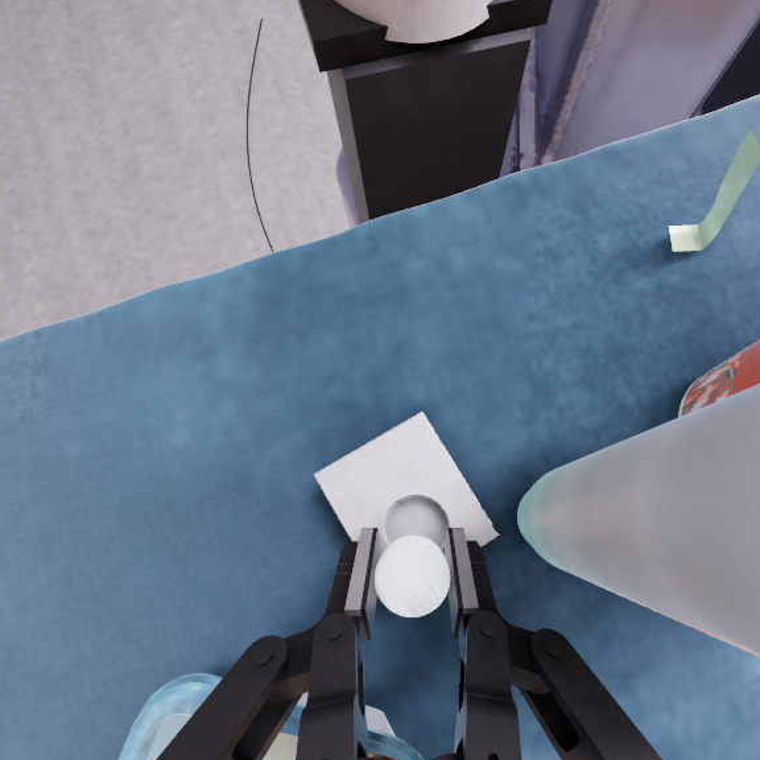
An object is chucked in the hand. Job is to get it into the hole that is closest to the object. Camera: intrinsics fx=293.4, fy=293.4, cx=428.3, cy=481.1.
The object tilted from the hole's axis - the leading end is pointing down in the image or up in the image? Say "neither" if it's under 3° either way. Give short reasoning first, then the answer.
Leading end at (412, 570)
10 mm back along its center line: (412, 574)
If it were straight, that would be at (412, 574)
The difference has a component of 0.1 px down in the image
At about 2.49 px/mm, that's 0.1 / 2.49 = 0.0 mm
Its tail end leans asin(0.0 / 10) = 0° that way
Answer: neither
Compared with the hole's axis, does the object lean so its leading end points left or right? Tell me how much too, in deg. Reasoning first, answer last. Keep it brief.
Leading end at (412, 570)
10 mm back along its center line: (412, 574)
If it were straight, that would be at (412, 574)
The difference has a component of 0.4 px right
At about 2.43 px/mm, that's 0.4 / 2.43 = 0.2 mm
Its tail end leans asin(0.2 / 10) = 1° that way, so its leading end points left
Answer: Left, 1°
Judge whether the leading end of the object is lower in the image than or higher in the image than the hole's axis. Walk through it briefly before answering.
Leading end at (412, 570), hole at (416, 528)
Gap along the axis ≈ 14.0 mm
Pushed straight in, it lands at (413, 564)
Its miss has a component of 36.2 px down in the image
Scale that way ≈ 2.05 px/mm
Offset = 36.2 / 2.05 = 17.7 mm
Answer: Lower
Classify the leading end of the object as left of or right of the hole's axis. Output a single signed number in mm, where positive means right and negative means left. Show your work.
Leading end at (412, 570), hole at (416, 528)
Gap along the axis ≈ 14.0 mm
Pushed straight in, it lands at (413, 564)
Its miss has a component of 2.4 px left
Scale that way ≈ 2.02 px/mm
Offset = 2.4 / 2.02 = 1.2 mm
Answer: -1.2
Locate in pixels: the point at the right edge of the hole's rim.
(449, 528)
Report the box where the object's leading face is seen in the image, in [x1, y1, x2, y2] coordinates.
[378, 535, 447, 605]
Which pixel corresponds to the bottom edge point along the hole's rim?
(416, 562)
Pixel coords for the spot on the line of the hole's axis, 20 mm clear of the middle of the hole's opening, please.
(415, 530)
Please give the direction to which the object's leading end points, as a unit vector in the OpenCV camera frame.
[-0.04, 0.10, 0.99]
